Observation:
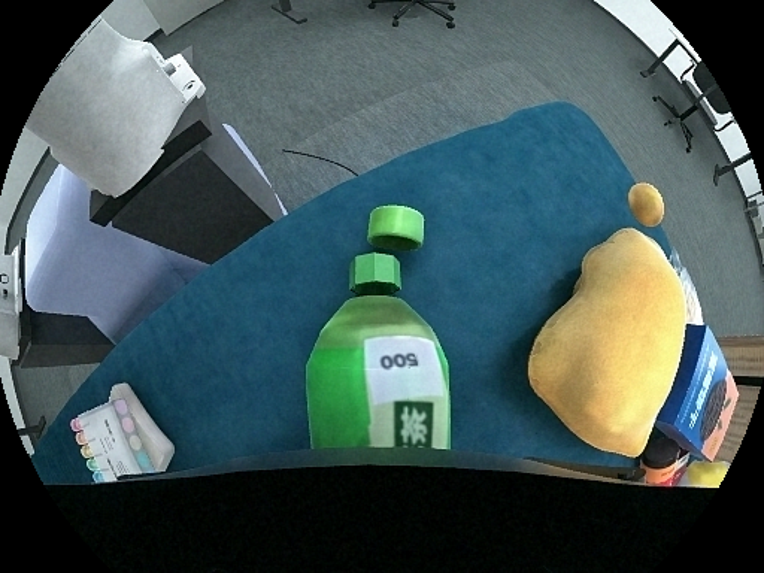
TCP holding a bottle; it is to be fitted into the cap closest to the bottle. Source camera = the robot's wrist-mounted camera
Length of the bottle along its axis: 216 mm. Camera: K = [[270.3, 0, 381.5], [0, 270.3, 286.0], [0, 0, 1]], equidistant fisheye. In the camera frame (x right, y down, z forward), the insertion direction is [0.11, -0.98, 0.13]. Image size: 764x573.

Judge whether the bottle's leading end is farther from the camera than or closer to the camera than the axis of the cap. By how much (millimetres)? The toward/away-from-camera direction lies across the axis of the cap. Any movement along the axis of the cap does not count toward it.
Unclear from this view: probably between 13.0 mm closer and 1.0 mm closer. A closer look or another angle would help.

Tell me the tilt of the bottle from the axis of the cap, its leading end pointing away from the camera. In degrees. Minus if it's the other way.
10

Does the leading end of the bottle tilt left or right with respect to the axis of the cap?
left

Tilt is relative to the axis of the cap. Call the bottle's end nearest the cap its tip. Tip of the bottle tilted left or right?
Left

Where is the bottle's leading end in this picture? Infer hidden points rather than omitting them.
(374, 263)

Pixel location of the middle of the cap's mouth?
(394, 243)

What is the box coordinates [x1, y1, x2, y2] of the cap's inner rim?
[370, 235, 419, 250]

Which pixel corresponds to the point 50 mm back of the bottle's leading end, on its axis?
(376, 361)

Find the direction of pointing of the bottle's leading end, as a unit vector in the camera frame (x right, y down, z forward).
[-0.02, -0.95, 0.30]

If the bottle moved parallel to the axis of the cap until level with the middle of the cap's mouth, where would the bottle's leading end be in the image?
(377, 238)

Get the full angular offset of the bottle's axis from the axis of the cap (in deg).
13°
